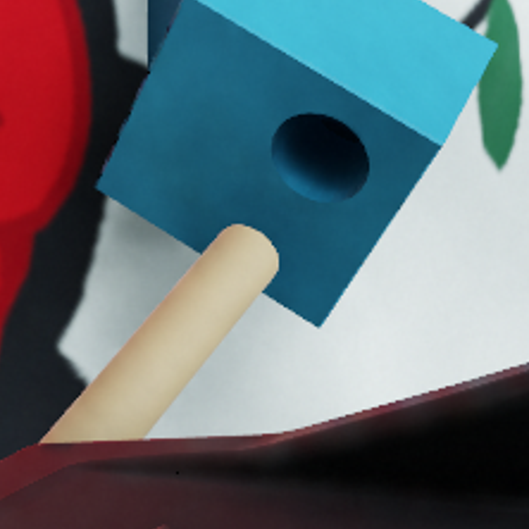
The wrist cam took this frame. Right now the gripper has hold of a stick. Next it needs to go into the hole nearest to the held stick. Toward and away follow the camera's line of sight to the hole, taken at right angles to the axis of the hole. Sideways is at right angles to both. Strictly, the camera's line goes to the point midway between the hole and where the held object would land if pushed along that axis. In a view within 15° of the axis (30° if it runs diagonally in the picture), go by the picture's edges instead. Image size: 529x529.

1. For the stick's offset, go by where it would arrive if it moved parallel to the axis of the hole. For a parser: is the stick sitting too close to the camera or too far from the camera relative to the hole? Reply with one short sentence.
It is too far from the camera.
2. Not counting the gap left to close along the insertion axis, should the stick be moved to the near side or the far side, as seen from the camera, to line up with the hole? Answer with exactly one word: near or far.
near
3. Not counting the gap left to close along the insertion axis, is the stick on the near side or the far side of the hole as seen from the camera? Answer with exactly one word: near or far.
far
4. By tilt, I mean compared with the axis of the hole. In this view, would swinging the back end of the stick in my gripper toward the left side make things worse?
Yes
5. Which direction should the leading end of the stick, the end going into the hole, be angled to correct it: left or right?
left
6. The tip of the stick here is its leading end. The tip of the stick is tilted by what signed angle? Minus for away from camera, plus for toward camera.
+10.6°
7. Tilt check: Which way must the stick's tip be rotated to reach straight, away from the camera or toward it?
The tip must be rotated 10.6° away from the camera.
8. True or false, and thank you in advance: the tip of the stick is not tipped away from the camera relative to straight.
True
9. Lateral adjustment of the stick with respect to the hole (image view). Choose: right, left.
Right
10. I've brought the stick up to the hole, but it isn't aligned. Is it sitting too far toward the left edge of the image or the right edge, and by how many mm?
The left edge, 1 mm
